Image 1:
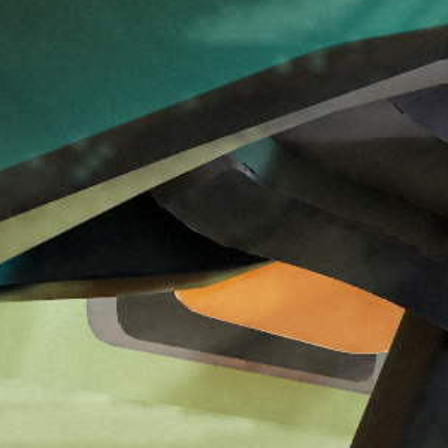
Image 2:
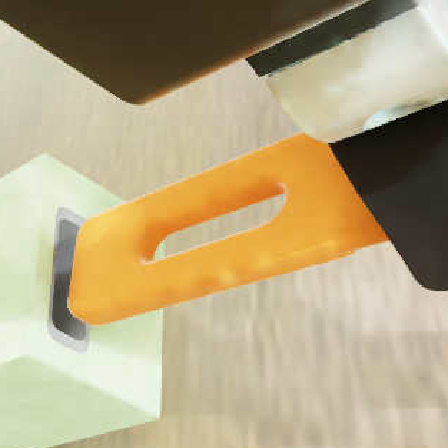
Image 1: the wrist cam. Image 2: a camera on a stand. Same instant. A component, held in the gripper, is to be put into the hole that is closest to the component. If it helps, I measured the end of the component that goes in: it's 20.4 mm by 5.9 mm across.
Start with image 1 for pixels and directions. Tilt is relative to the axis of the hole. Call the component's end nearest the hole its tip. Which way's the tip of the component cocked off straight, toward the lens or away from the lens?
Toward
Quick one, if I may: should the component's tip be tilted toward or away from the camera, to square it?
Away
